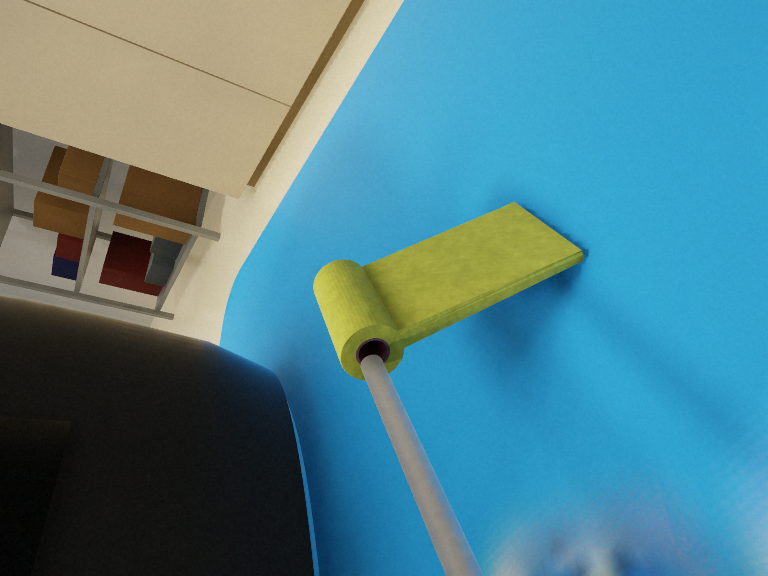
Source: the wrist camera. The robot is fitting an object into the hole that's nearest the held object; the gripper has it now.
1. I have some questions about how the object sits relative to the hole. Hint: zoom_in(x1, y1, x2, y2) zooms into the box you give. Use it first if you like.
zoom_in(300, 280, 450, 430)
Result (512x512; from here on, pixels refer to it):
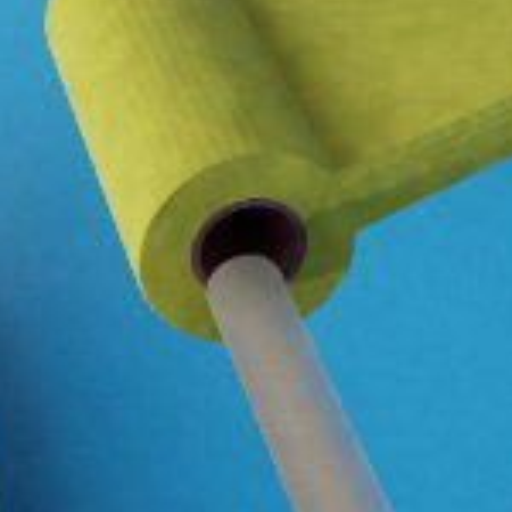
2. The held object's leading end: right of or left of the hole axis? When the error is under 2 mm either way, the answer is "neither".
neither
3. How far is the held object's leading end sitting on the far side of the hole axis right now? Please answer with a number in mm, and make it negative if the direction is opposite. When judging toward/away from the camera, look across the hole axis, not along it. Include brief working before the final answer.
Leading end at (242, 284), hole at (249, 249)
Gap along the axis ≈ 1.4 mm
Pushed straight in, it lands at (237, 274)
Its miss has a component of 16.8 px away from the camera
Scale that way ≈ 10.27 px/mm
Offset = 16.8 / 10.27 = 1.6 mm
Answer: 1.6
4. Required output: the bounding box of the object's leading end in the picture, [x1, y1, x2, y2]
[204, 251, 280, 316]
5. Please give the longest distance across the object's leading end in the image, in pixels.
78 px
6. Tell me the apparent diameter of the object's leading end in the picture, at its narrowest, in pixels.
62 px
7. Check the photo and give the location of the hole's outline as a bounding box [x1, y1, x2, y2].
[199, 206, 298, 292]
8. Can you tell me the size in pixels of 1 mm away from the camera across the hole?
10.3
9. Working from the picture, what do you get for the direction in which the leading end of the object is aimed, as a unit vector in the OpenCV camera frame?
[-0.27, -0.47, 0.84]
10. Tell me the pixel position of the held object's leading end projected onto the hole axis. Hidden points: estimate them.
(254, 260)
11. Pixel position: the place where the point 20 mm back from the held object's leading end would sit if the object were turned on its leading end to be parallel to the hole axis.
(317, 449)
